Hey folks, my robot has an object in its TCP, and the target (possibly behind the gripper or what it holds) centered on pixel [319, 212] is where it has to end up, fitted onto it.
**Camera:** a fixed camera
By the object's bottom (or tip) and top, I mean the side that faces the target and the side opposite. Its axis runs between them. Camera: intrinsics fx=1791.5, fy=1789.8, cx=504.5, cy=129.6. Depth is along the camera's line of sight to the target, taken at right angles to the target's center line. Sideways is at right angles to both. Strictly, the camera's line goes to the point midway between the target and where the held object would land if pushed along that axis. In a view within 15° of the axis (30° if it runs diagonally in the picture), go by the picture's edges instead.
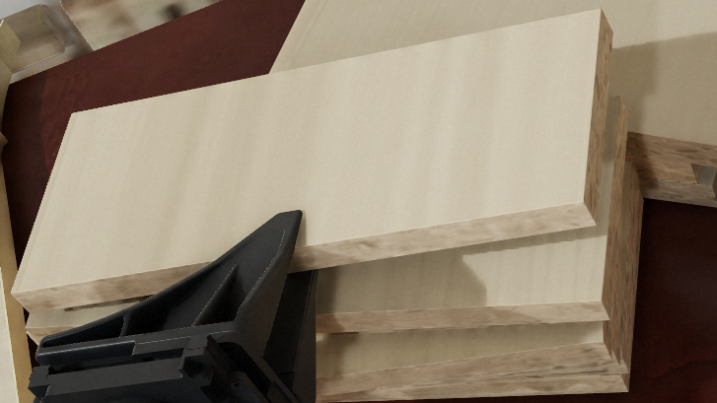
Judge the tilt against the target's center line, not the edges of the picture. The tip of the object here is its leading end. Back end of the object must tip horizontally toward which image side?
Right
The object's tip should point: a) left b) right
a
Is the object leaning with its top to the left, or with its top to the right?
Top to the left
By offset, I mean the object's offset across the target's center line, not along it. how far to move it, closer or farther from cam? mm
closer, 2.6 mm
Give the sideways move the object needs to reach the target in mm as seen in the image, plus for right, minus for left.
-8.3 mm
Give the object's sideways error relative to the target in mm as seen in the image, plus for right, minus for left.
+8.3 mm
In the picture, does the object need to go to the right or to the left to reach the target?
It needs to go to the left.
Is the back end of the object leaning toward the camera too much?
No
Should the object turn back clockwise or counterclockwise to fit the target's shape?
clockwise
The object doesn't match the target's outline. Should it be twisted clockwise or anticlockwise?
clockwise
